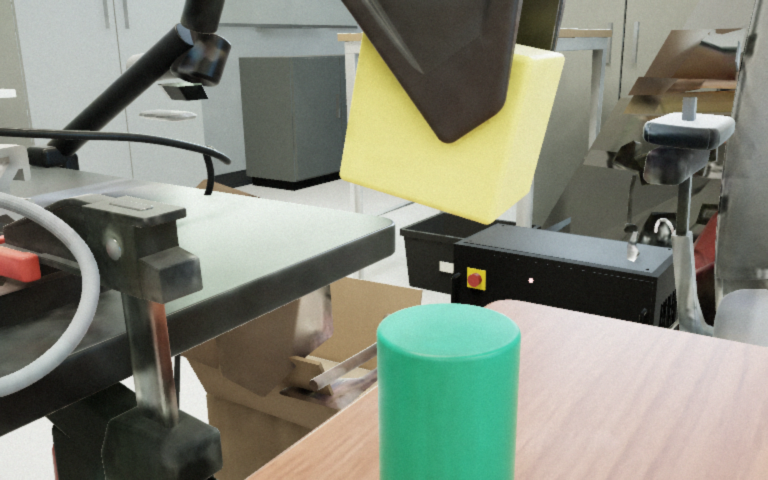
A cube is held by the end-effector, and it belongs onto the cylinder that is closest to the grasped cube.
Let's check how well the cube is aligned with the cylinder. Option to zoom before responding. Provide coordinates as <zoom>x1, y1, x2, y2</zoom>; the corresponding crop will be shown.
<zoom>260, 80, 570, 390</zoom>
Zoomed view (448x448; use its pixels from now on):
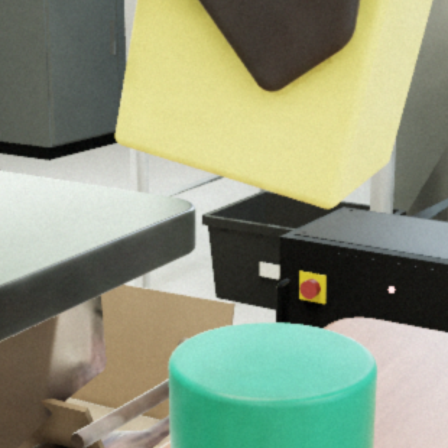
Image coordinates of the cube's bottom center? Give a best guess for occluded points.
(257,156)
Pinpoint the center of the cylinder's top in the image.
(272,356)
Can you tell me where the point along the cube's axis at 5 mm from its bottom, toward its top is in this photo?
(265,120)
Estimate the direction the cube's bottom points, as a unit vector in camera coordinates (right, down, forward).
[-0.18, 0.92, 0.34]
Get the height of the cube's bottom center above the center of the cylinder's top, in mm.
29 mm
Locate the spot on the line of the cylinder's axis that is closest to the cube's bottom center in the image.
(274,157)
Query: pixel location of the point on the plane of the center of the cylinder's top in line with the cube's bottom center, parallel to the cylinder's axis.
(256,353)
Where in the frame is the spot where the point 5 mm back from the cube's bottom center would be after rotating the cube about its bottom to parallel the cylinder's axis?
(257,119)
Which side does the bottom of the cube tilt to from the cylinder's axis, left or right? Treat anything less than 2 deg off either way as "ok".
Left
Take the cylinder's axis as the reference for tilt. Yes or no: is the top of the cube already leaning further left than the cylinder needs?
no
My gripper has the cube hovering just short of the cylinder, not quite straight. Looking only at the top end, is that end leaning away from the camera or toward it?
Toward the camera.
